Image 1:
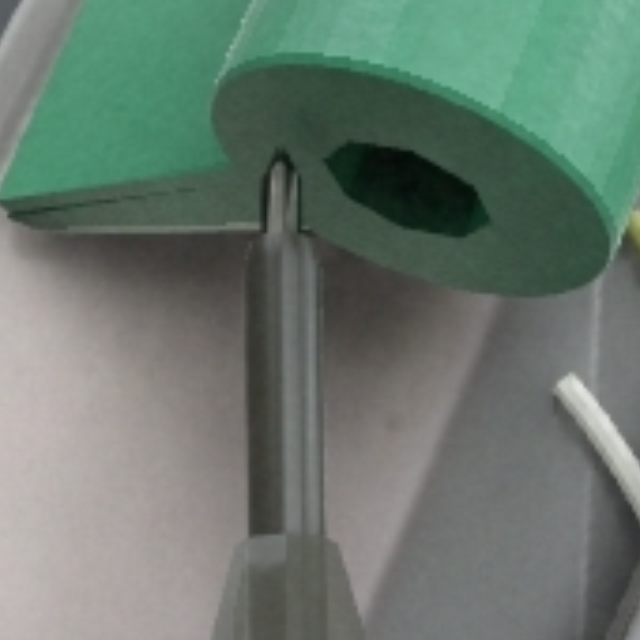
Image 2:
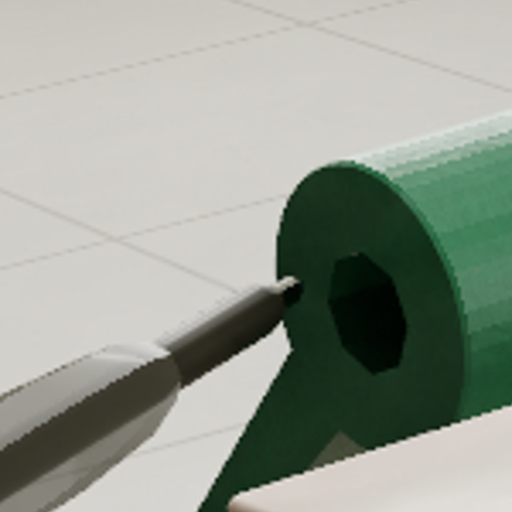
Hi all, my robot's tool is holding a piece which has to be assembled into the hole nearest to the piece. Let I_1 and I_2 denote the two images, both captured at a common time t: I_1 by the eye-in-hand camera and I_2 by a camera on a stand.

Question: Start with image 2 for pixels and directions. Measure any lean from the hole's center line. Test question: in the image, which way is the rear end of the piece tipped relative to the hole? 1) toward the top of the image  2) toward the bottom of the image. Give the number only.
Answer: 2

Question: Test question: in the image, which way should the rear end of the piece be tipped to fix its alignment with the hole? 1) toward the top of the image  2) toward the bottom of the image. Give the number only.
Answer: 1

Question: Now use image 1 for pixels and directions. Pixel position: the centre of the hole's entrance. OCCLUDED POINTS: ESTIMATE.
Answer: (407, 191)

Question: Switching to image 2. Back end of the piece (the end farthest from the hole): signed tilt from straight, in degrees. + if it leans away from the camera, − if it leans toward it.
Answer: -20.8°

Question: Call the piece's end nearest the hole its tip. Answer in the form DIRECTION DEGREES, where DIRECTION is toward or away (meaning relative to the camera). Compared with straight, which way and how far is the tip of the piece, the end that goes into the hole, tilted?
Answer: away 20.8

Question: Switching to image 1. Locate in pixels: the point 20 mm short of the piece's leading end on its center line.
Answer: (284, 405)

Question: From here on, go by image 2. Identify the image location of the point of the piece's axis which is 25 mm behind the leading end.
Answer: (178, 358)

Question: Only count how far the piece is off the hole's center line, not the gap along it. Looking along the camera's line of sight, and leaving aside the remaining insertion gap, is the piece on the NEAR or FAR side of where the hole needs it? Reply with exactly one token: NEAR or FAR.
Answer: FAR

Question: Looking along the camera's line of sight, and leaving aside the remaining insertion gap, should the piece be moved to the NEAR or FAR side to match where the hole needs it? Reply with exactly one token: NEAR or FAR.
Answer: NEAR

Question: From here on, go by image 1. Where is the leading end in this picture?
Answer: (280, 140)

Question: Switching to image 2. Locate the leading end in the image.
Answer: (304, 281)

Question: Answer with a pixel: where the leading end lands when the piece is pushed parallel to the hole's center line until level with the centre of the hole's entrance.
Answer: (307, 280)

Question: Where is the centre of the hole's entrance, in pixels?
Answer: (367, 313)

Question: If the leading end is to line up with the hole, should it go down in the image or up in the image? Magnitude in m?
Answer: 0.0051 m down

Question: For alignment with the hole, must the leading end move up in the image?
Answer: No

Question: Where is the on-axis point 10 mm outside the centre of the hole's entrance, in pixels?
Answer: (289, 338)

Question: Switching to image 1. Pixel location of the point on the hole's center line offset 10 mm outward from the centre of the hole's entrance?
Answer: (358, 312)

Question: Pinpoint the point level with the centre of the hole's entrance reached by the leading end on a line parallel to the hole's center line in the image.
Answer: (282, 135)

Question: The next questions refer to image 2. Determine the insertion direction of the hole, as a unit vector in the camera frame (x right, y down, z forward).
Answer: [0.82, -0.24, 0.51]
